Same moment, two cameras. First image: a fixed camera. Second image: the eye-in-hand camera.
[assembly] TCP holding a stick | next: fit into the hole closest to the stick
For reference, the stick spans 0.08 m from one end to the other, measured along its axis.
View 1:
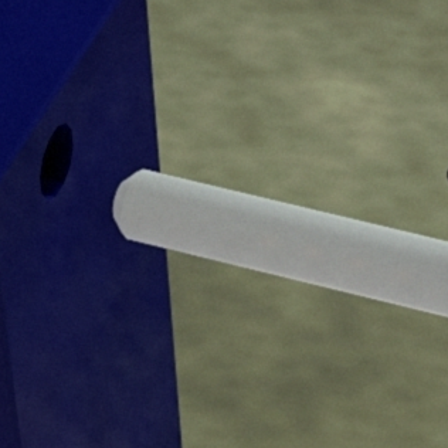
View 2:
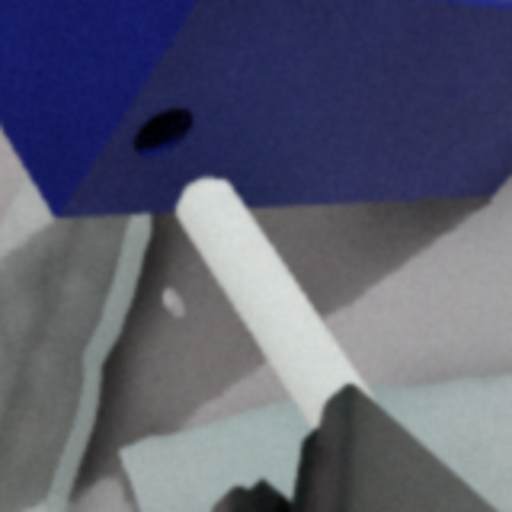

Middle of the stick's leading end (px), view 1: (121, 200)
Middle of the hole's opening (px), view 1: (56, 161)
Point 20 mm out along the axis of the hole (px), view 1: (244, 207)
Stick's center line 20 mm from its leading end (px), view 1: (310, 246)
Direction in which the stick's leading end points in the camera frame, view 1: [-0.94, -0.24, 0.26]
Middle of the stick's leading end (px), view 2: (197, 190)
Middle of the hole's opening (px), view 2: (163, 132)
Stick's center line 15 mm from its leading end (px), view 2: (262, 290)
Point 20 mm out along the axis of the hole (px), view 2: (250, 263)
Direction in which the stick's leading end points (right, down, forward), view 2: [-0.51, -0.72, 0.47]
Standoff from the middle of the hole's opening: 7.6 mm
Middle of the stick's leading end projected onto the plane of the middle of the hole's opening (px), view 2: (165, 143)
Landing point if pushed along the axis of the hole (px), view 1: (50, 183)
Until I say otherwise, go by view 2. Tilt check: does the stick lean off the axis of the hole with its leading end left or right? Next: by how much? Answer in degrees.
0.5 degrees right
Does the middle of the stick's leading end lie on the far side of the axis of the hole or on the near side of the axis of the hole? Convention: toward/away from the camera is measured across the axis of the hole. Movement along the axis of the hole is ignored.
Far side
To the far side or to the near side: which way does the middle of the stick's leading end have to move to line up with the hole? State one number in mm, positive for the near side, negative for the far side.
2.2
